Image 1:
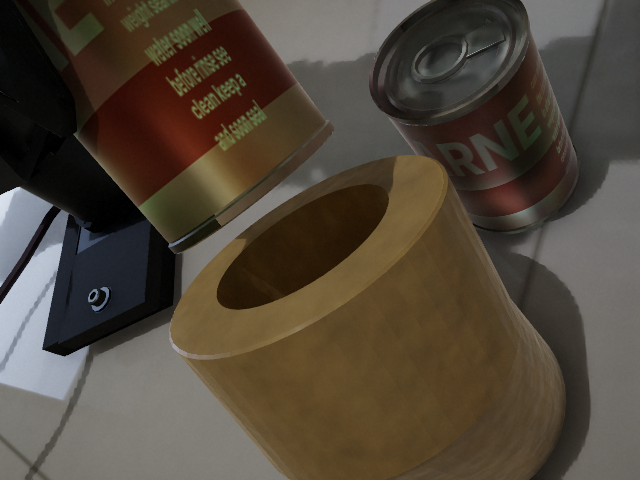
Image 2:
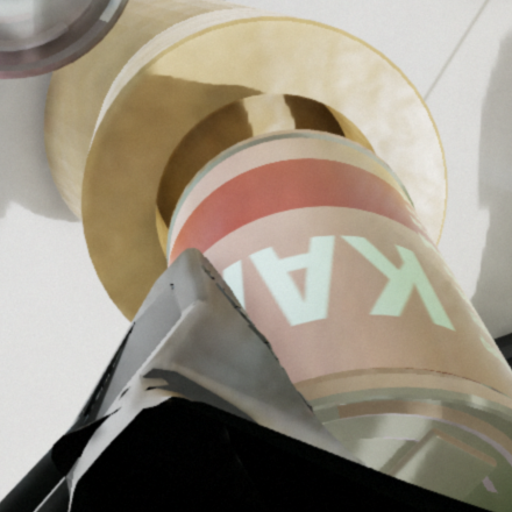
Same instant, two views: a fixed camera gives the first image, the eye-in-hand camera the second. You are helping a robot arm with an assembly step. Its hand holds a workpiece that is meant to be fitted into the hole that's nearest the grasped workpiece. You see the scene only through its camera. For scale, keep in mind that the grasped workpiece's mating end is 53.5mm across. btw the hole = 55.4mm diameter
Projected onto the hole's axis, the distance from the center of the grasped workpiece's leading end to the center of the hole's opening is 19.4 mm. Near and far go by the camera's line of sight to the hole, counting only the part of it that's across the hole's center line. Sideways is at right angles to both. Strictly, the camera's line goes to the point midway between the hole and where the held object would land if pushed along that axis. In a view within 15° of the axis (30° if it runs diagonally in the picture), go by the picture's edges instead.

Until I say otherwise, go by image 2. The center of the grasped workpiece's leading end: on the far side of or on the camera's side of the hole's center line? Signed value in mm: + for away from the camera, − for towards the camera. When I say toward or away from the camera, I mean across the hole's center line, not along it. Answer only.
2.4
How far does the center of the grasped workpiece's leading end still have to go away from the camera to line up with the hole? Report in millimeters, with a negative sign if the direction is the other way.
-2.4
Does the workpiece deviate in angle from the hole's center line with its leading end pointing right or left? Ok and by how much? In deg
8° right
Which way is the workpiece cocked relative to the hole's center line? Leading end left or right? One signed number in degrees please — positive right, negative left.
8
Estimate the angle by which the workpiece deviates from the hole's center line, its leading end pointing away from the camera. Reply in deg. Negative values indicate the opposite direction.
-3
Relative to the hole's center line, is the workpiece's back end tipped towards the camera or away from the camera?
Away
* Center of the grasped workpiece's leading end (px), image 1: [254, 189]
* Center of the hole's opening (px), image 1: [299, 241]
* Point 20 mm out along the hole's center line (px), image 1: [261, 182]
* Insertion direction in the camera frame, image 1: [0.50, 0.78, 0.36]
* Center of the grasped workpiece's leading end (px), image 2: [294, 250]
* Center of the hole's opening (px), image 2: [275, 213]
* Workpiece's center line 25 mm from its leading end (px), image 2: [308, 312]
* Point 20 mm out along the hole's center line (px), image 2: [292, 241]
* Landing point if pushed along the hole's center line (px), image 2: [278, 222]
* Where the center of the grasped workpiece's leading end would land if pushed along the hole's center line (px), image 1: [292, 246]
